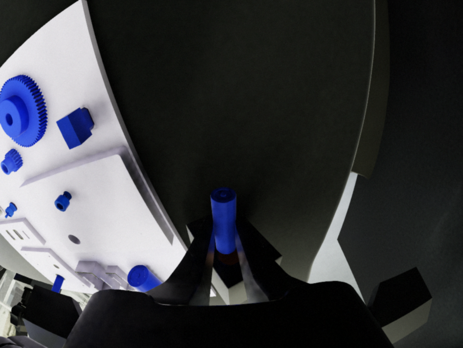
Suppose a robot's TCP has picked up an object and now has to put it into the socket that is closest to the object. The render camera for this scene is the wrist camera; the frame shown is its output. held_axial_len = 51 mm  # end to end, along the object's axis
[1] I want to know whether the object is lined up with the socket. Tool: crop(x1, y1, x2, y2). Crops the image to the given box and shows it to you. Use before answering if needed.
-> crop(180, 170, 280, 270)
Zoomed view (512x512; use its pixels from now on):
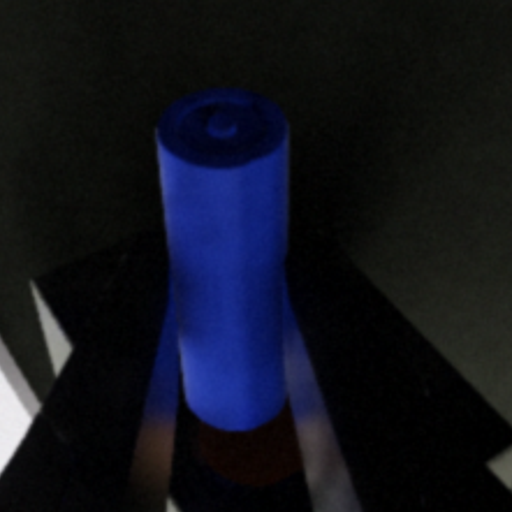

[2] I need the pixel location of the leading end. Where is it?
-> (236, 395)

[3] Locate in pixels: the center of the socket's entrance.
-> (257, 435)

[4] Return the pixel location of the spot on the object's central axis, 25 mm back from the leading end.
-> (231, 279)

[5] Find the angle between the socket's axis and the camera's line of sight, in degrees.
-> 33

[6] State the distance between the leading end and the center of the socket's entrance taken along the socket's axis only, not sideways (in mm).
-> 2.0

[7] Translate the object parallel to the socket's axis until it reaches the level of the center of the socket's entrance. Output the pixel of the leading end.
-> (236, 403)

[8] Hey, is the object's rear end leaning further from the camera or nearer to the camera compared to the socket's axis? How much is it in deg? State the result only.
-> 1 deg further

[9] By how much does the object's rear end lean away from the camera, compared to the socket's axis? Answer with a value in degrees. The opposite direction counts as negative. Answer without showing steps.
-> 1

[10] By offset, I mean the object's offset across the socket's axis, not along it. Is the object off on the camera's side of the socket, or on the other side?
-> the other side

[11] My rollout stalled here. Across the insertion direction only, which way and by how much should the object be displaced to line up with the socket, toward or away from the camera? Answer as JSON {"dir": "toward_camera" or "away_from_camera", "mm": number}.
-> {"dir": "toward_camera", "mm": 5.8}
